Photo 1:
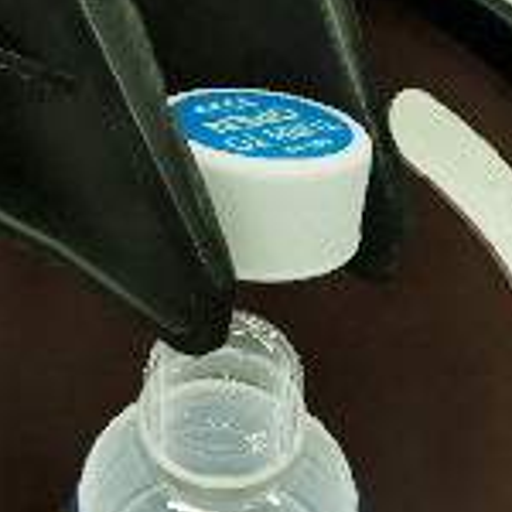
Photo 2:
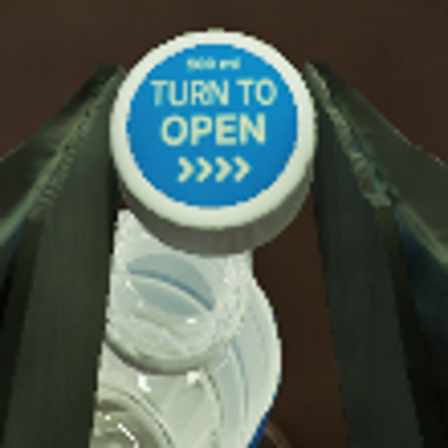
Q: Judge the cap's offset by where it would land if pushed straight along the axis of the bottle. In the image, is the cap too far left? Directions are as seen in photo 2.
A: Yes
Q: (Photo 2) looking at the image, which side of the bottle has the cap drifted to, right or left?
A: left
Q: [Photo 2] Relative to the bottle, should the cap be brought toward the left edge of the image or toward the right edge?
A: It should be brought toward the right edge.
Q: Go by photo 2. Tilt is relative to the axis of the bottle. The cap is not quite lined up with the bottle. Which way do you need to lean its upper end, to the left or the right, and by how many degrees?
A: To the right, 8°
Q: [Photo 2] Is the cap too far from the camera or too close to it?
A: Too far from the camera, by 1.2 mm.
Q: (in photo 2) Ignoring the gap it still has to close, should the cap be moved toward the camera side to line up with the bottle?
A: Yes
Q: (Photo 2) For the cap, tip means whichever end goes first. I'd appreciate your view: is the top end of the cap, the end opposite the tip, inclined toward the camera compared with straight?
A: Yes
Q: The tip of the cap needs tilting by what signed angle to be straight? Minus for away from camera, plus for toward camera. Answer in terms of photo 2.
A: +15°
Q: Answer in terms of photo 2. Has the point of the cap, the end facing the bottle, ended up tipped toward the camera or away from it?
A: Away from it
